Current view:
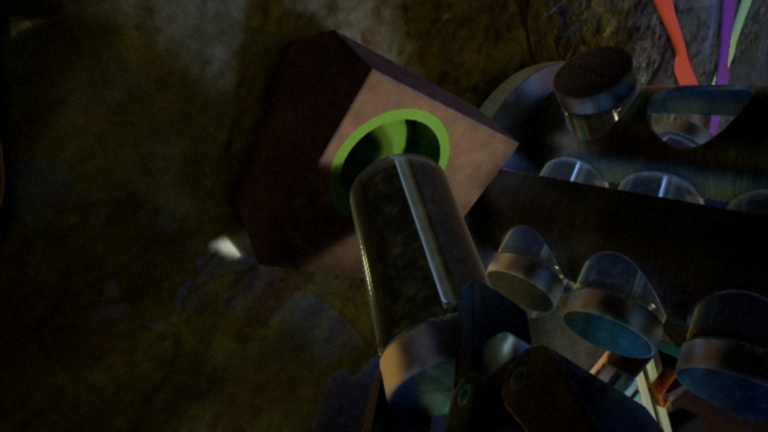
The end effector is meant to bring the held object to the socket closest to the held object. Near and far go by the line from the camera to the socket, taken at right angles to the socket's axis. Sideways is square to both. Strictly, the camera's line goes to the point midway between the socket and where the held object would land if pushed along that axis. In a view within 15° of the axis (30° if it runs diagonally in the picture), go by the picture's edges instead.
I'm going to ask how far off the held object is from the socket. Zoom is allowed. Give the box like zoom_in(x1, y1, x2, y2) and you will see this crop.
zoom_in(260, 0, 650, 390)
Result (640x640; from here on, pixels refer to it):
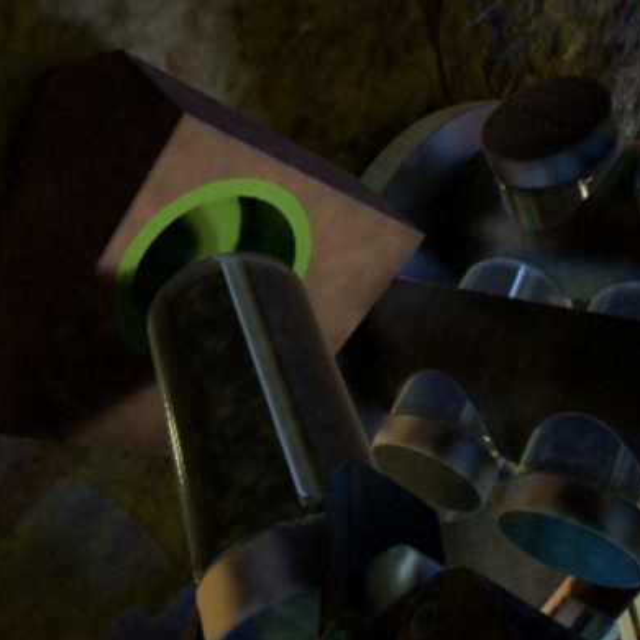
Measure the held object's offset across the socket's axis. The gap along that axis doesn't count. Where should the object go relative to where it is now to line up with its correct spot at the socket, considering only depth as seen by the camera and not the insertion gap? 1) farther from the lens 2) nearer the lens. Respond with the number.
2
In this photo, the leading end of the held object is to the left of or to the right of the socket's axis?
Left
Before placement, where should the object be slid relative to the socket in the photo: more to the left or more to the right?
It should be slid more to the right.
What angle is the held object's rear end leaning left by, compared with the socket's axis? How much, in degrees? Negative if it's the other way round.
15
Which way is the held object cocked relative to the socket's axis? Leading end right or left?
Right
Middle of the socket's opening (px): (216, 278)
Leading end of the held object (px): (226, 309)
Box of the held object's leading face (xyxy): [149, 248, 302, 363]
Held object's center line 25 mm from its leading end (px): (246, 378)
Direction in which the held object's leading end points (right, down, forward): [-0.18, -0.72, 0.67]
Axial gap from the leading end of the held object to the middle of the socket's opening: 7.0 mm
